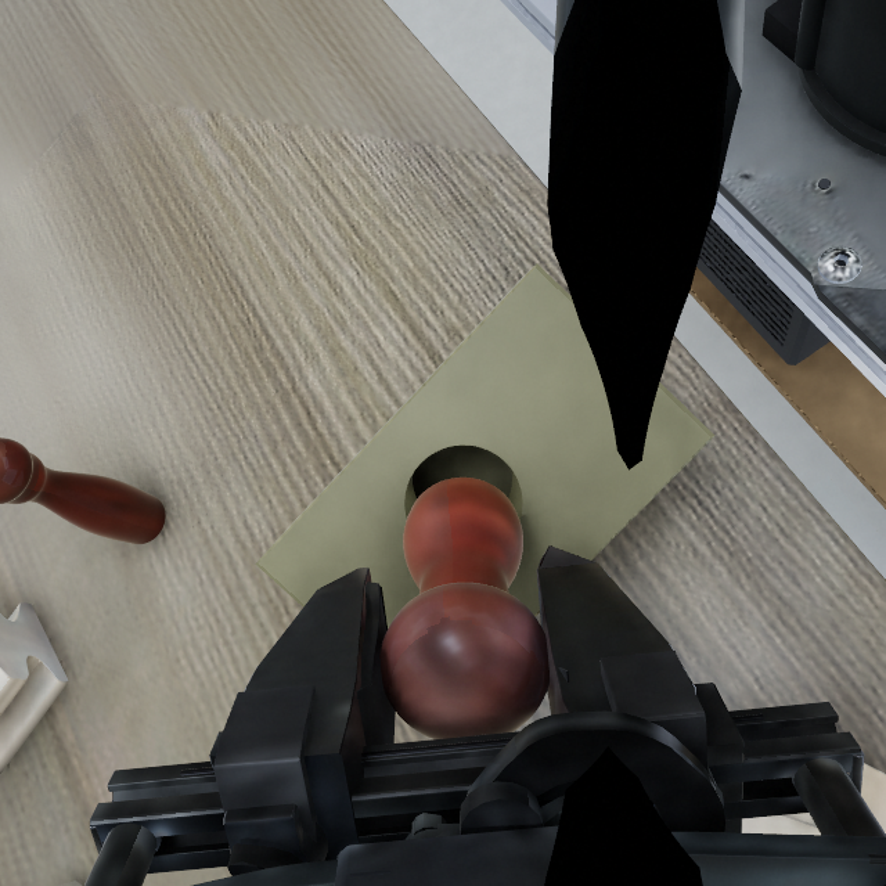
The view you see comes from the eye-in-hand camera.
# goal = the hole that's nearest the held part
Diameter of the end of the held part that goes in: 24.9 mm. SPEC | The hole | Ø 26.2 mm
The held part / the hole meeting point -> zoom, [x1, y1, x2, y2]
[260, 350, 640, 730]
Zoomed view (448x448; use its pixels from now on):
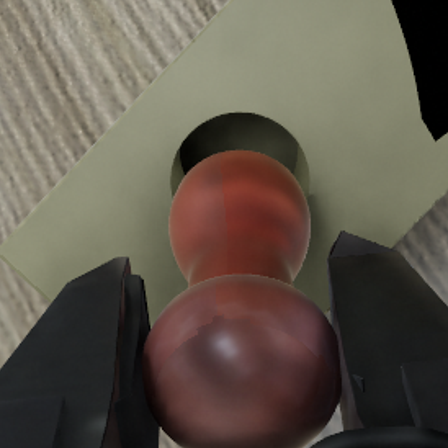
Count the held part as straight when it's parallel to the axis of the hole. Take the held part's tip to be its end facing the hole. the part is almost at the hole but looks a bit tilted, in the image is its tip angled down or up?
its tip is angled up.
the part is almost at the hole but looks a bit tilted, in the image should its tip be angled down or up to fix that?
its tip should be angled down.
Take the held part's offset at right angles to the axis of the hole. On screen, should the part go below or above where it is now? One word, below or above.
above
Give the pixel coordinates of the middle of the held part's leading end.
[239, 207]
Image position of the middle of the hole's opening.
[240, 181]
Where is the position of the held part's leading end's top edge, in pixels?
[239, 147]
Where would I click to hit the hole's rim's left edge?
[170, 181]
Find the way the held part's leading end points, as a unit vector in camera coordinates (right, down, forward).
[0.01, -0.38, 0.92]
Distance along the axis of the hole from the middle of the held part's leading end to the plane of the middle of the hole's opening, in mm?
Unclear when looking along the axis: about 0 to 14 mm. A side view would settle it.
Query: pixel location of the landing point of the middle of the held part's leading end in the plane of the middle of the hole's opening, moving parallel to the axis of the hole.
[238, 200]
